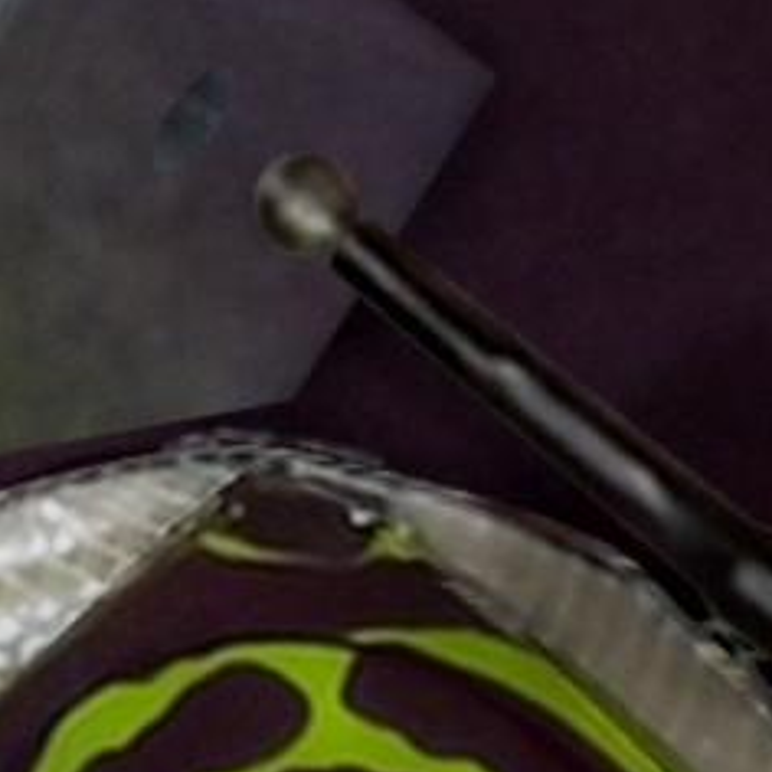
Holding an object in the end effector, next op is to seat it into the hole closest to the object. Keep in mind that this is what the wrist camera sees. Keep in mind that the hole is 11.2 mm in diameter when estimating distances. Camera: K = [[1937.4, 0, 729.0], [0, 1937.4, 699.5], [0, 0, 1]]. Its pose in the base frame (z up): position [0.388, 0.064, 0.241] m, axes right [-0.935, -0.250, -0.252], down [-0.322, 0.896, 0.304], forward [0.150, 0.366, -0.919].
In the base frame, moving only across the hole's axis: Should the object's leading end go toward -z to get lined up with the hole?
No
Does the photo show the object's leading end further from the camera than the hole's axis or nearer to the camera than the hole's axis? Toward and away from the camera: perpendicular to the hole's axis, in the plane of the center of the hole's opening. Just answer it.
Further
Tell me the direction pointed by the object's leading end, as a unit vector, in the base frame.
[0.92, -0.39, 0.07]
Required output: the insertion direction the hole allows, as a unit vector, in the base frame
[0.94, -0.34, 0.00]
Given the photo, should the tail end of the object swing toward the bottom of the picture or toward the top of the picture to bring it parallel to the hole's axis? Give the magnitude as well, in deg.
1° up
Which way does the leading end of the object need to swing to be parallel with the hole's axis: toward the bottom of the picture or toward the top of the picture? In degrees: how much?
1° down
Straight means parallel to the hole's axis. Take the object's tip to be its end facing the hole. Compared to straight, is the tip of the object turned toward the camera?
Yes
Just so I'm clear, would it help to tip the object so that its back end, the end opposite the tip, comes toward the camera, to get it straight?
Yes
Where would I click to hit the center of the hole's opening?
[194, 120]
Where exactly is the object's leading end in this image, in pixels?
[266, 171]
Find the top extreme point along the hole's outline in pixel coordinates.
[230, 70]
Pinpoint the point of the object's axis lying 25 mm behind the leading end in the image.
[477, 341]
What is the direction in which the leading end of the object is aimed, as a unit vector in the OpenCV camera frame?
[-0.78, -0.62, -0.07]
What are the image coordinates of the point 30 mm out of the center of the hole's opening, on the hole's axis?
[451, 317]
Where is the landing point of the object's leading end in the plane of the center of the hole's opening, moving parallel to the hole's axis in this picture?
[206, 125]
